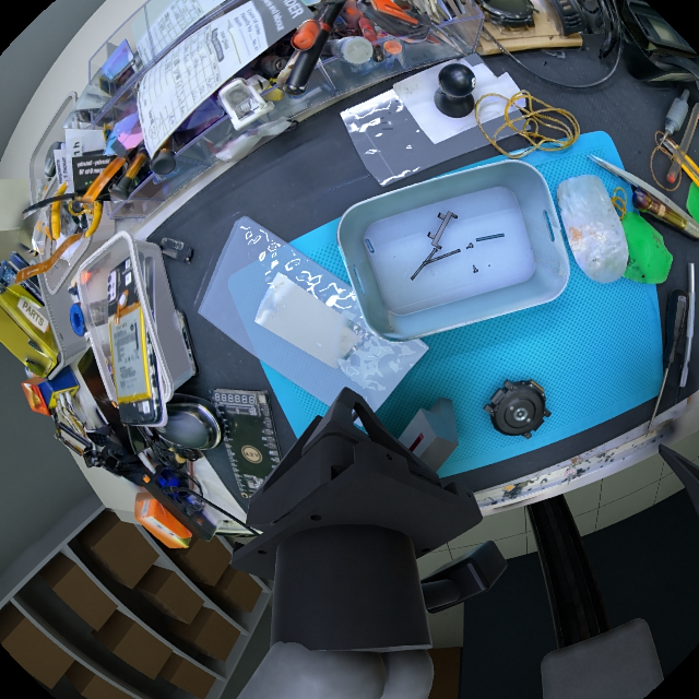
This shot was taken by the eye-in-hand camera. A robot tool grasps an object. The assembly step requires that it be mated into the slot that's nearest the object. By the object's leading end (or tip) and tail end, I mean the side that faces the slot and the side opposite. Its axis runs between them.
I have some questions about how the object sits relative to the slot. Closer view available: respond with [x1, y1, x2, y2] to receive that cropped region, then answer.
[330, 370, 440, 480]
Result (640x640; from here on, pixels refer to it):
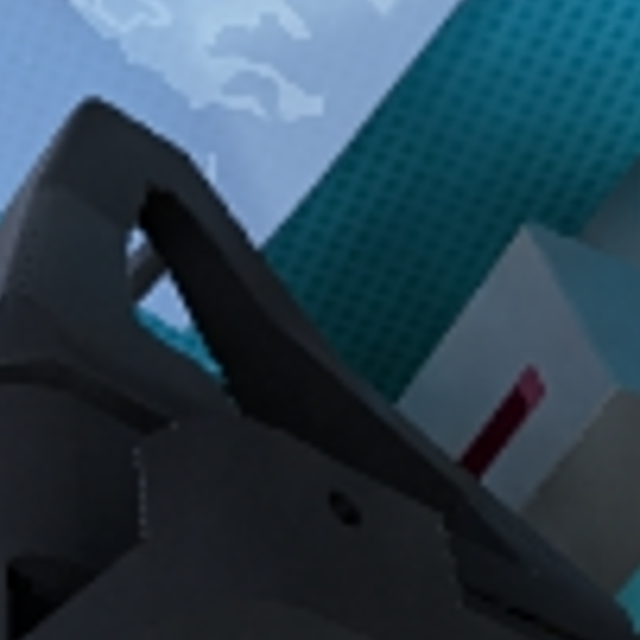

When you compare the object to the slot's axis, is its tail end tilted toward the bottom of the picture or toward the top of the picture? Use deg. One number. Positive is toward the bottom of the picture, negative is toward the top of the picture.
-10.5

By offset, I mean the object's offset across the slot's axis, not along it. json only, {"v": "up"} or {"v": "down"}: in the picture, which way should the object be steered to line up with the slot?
{"v": "down"}

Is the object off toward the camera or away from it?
away

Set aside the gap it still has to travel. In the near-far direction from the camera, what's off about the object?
It's too far from the camera.
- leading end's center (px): (171, 322)
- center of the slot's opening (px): (454, 487)
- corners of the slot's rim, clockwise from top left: (517, 384), (530, 410), (393, 586), (384, 558)
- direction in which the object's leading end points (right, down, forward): [0.79, 0.57, 0.20]
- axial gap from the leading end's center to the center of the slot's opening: 33 mm
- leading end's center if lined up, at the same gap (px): (199, 395)
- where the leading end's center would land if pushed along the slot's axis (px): (412, 414)
